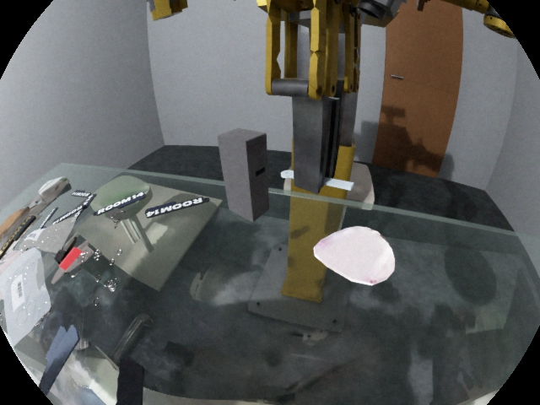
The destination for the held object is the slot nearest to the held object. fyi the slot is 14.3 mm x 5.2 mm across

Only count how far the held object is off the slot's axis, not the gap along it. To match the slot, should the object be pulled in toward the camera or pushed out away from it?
Pushed out

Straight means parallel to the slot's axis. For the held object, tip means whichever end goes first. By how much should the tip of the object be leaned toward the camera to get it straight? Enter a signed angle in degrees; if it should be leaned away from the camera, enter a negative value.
5°

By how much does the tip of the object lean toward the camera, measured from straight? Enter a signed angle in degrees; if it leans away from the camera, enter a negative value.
-5°

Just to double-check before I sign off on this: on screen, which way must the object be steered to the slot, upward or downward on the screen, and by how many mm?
Downward, 5.3 mm

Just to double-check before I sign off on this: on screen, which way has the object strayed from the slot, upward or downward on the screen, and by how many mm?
Upward, 5.3 mm

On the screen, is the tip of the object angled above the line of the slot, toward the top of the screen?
No
